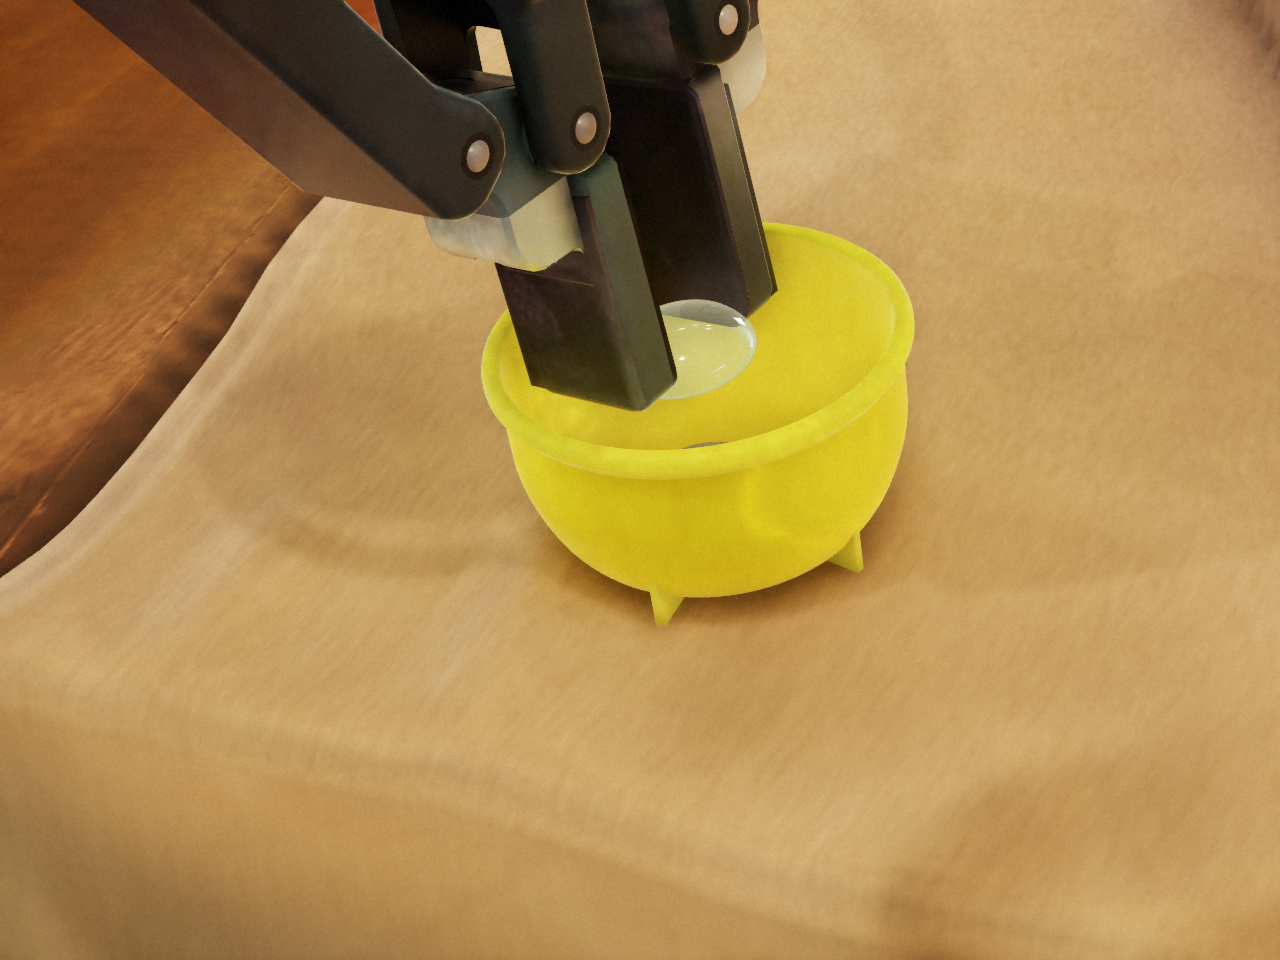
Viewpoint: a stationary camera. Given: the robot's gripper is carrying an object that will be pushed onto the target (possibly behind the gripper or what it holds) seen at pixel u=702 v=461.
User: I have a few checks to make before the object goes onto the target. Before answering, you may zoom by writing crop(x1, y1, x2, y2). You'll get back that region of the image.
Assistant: crop(530, 180, 830, 480)
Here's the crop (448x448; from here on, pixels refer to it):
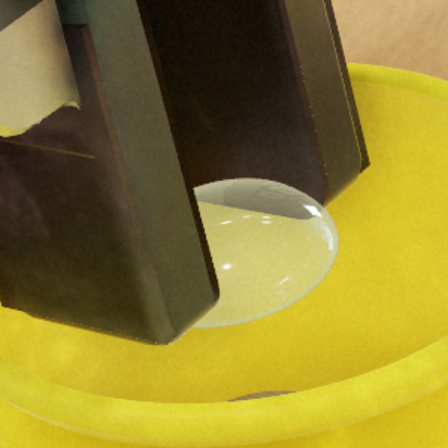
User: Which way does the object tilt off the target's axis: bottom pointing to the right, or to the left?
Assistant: Right
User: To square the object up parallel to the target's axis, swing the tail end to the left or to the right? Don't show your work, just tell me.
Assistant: Right
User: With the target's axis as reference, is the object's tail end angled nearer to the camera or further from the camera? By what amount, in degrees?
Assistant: 2° further
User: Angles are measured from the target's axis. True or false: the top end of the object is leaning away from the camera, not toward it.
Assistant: True
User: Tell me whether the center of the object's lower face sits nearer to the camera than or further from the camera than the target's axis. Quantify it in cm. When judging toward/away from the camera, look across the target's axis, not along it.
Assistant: 0.02 cm further
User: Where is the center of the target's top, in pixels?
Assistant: (257, 420)
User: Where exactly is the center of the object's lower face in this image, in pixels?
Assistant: (234, 279)
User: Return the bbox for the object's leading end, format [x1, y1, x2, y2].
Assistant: [129, 222, 339, 339]
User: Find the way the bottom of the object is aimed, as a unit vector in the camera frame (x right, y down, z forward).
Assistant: [0.20, 0.82, 0.54]
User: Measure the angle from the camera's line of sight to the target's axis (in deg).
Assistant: 55
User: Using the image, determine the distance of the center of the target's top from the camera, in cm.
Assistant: 40.2 cm
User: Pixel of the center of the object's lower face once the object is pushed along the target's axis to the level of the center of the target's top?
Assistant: (257, 418)
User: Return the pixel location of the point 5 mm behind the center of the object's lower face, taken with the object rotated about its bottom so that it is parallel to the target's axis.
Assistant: (226, 234)
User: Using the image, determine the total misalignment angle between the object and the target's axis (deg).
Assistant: 3
